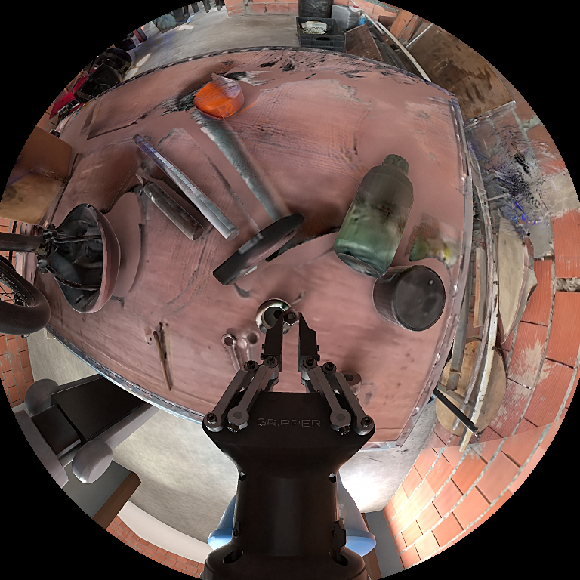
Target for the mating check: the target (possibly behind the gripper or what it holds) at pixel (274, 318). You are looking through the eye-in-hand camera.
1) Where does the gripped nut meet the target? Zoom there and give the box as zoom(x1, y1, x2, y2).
zoom(230, 260, 330, 360)
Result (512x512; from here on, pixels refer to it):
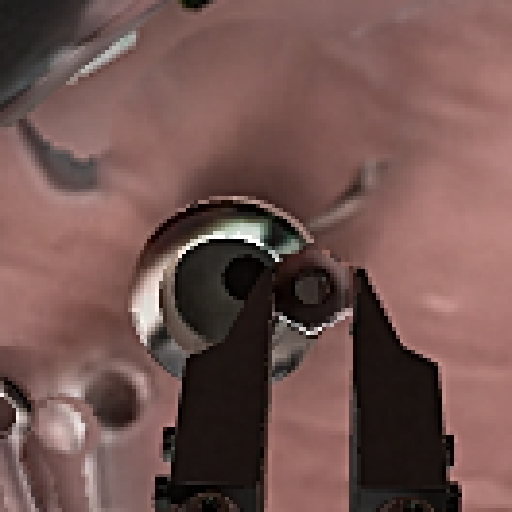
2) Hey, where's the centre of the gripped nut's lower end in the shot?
[311, 292]
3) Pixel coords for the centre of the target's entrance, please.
[227, 300]
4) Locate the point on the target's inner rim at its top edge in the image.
[226, 234]
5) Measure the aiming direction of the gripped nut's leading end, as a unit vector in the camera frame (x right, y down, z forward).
[0.00, 0.24, 0.97]
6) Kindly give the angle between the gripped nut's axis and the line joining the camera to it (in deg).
6
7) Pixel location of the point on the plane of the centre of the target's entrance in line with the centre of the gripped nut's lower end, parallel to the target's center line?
[312, 287]
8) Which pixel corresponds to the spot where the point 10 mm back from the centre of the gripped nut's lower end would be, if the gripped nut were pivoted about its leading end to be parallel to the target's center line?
[310, 303]
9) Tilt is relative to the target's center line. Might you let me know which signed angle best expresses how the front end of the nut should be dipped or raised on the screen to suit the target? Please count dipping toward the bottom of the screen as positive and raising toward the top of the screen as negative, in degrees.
-16°
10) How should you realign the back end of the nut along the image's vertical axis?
Tilt it down
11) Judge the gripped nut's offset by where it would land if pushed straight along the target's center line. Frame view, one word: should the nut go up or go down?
down
